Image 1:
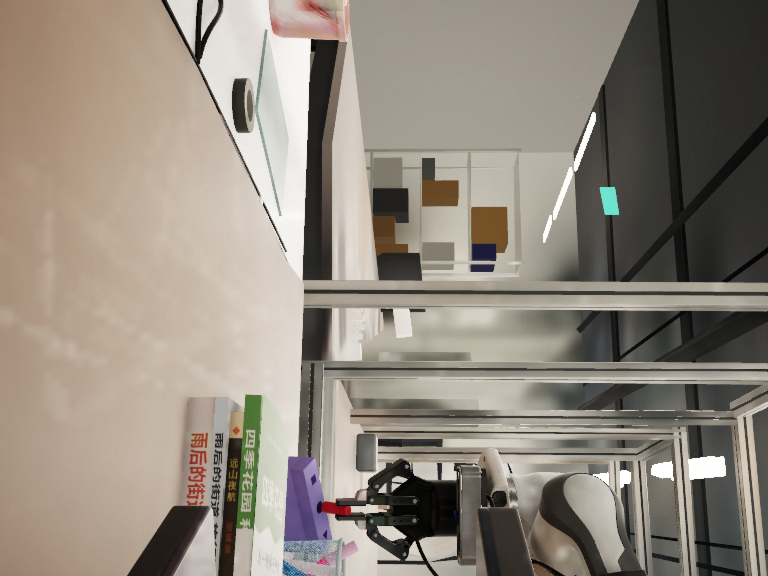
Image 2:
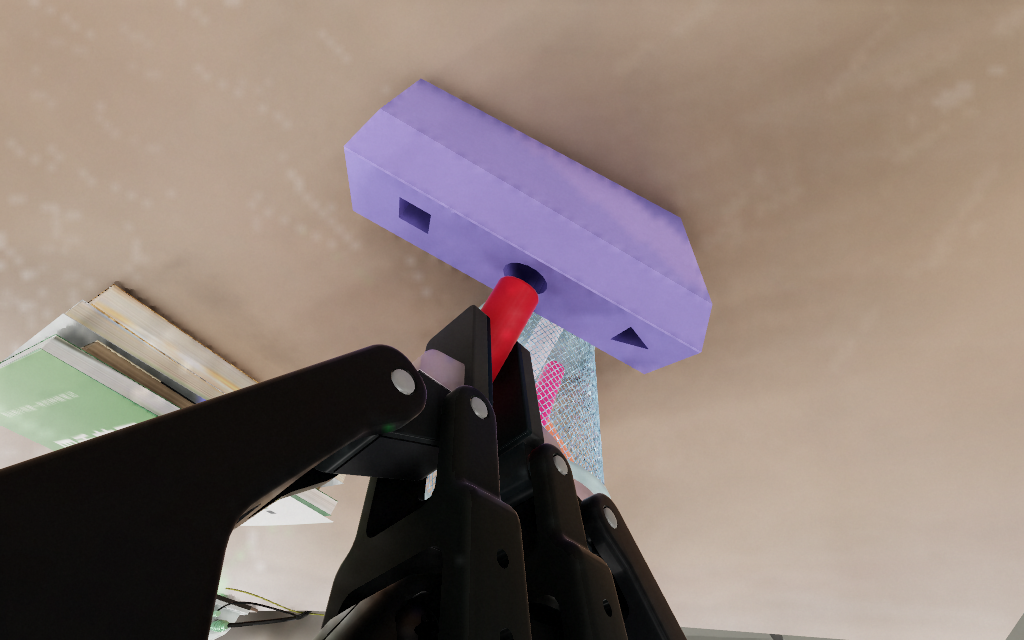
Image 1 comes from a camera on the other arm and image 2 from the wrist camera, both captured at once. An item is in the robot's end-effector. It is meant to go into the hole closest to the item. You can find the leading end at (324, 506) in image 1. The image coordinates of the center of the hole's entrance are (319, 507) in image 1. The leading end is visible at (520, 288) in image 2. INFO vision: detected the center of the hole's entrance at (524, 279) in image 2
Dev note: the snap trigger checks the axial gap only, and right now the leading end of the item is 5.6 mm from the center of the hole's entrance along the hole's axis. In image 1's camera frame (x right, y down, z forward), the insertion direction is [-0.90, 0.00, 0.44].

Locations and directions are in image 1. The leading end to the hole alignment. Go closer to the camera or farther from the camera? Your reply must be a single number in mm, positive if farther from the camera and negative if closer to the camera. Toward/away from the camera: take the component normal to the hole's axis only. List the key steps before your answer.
Image 1: leading end at (324, 506), hole at (319, 507)
Image 2: leading end at (520, 288), hole at (524, 279)
Let g be the gap along the axis, d the offset away from image 1's camera, and s the offset downward in image 1
s ≈ -1.5 mm
In image 1 it looks 5.8 mm out along the axis: 0.87 g + 0.49 d = 5.8
In image 2 it looks 3.5 mm out along the axis: 0.85 g - 0.4 d + 0.35 s = 3.5
Solving: g = 5.6 mm, d = 1.9 mm
=> -1.9
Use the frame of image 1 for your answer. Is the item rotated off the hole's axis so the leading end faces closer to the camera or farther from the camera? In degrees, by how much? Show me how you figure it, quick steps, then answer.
If it were straight, the item would be seen about 61° from end-on
It's seen about 54° from end-on
Its back end leans 61 - 54 = 7° closer to the camera, so its leading end points farther from the camera
=> farther, 7°
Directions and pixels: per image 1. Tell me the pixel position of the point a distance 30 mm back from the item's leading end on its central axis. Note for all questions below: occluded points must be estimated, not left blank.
(342, 509)
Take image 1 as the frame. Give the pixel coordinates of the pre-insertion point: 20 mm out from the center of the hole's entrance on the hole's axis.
(332, 509)
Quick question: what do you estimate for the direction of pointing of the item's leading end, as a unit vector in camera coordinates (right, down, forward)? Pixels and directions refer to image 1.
[-0.84, 0.01, 0.54]
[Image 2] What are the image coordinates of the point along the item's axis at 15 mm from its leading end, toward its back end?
(498, 324)
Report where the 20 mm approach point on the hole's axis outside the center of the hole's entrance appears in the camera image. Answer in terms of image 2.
(500, 325)
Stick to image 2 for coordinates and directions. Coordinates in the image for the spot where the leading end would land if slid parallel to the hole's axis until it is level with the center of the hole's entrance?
(526, 275)
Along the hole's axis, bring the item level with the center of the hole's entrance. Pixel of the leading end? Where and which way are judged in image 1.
(320, 506)
